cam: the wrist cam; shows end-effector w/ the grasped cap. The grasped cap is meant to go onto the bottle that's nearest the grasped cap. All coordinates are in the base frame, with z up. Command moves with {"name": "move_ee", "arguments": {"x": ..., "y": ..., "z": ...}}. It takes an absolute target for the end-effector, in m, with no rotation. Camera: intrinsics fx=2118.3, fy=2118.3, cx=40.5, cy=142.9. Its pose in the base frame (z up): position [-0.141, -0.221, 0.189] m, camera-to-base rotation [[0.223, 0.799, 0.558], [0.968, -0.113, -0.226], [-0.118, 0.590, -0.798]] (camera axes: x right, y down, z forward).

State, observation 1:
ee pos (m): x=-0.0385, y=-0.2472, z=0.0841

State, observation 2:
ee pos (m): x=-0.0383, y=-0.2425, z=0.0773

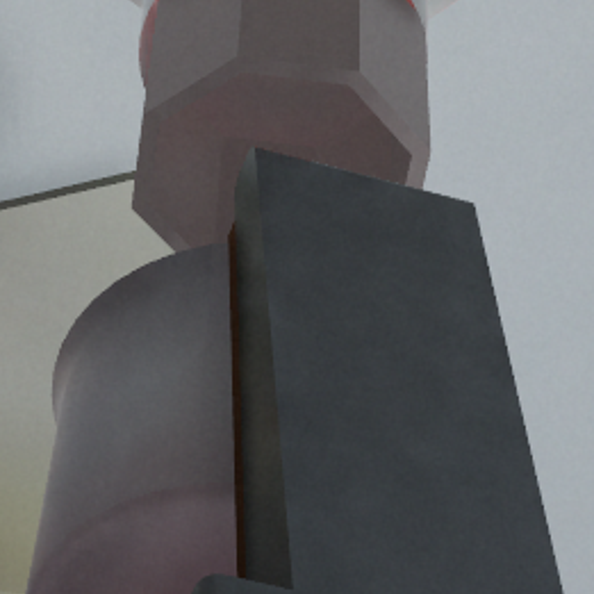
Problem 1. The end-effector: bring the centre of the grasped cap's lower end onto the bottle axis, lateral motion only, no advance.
{"name": "move_ee", "arguments": {"x": -0.0401, "y": -0.2426, "z": 0.0773}}

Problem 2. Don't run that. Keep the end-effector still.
{"name": "move_ee", "arguments": {"x": -0.0383, "y": -0.2425, "z": 0.0773}}

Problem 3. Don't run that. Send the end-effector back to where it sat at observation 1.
{"name": "move_ee", "arguments": {"x": -0.0385, "y": -0.2472, "z": 0.0841}}
